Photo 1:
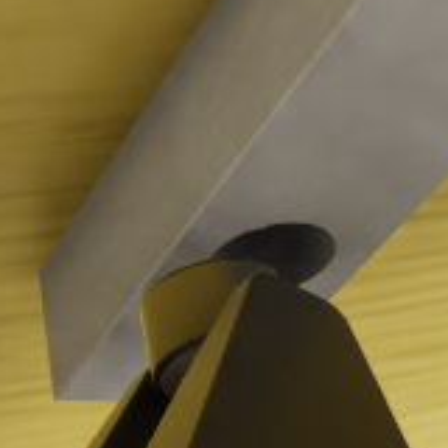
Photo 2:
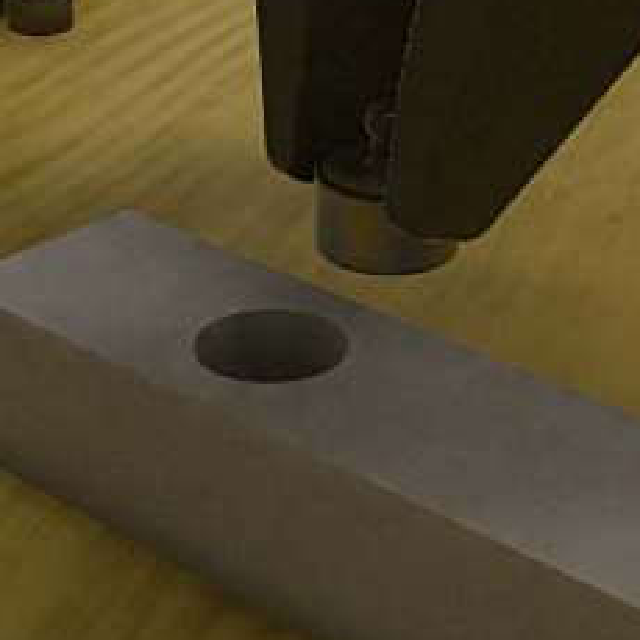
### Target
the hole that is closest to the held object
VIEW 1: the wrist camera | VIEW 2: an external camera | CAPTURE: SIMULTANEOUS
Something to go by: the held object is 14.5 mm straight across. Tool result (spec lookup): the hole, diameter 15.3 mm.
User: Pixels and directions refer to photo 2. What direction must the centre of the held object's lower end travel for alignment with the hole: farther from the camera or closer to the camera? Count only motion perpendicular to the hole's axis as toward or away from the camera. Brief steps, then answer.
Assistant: Photo 2: leading end at (387,245), hole at (271,344)
Photo 1: leading end at (209,293), hole at (270,260)
Let g be the gap along the axis, d the offset away from photo 2's camera, and s the offset to the right in photo 2
s ≈ 11.4 mm
In photo 2 it looks 9.7 mm out along the axis: 0.88 g + 0.47 d - 0.02 s = 9.7
In photo 1 it looks -6.9 mm across the axis (right is positive): -1.0 d - 0.1 s = -6.9
Solving: g = 8.2 mm, d = 5.8 mm
Final answer: closer

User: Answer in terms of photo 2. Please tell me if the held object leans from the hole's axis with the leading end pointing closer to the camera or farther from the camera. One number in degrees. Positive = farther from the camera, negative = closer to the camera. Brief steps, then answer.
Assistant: Leading end at (387,245)
10 mm back along its center line: (389,154)
If it were straight, that would be at (389,153)
The difference has a component of 0.5 px closer to the camera
At about 3.94 px/mm, that's 0.5 / 3.94 = 0.1 mm
Its rear end leans asin(0.1 / 10) = 1° that way, so its leading end points farther from the camera
Final answer: 1
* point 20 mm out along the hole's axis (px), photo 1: (313,424)
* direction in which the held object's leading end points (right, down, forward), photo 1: [-0.24, -0.76, 0.61]
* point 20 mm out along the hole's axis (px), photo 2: (270,157)
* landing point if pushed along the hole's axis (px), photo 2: (386,317)
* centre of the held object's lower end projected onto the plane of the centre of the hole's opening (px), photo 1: (195,228)
